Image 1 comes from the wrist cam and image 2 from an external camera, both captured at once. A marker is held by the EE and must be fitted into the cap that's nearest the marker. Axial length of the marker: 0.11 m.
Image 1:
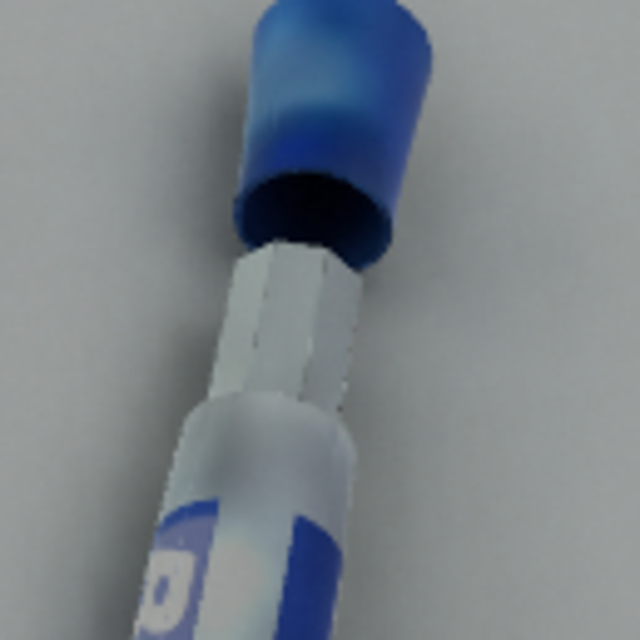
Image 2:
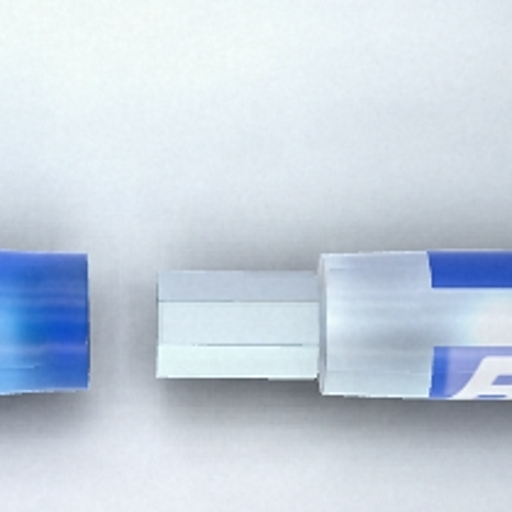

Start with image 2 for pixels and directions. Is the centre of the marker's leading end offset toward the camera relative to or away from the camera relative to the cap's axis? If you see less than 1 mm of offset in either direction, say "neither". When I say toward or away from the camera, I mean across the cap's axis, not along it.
neither
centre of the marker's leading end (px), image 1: (297, 286)
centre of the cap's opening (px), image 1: (312, 224)
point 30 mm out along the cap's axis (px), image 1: (269, 474)
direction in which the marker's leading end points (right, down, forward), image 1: [0.16, -0.86, 0.49]
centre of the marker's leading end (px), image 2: (156, 324)
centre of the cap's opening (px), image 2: (88, 321)
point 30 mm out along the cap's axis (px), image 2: (350, 319)
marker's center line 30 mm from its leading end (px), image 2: (419, 325)
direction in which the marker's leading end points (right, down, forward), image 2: [-1.00, 0.00, 0.04]
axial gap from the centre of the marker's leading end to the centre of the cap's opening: 7.9 mm
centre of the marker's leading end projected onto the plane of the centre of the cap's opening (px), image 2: (88, 324)
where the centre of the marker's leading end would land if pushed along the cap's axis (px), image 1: (308, 225)

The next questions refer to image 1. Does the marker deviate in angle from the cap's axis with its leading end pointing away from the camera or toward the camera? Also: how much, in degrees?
0°
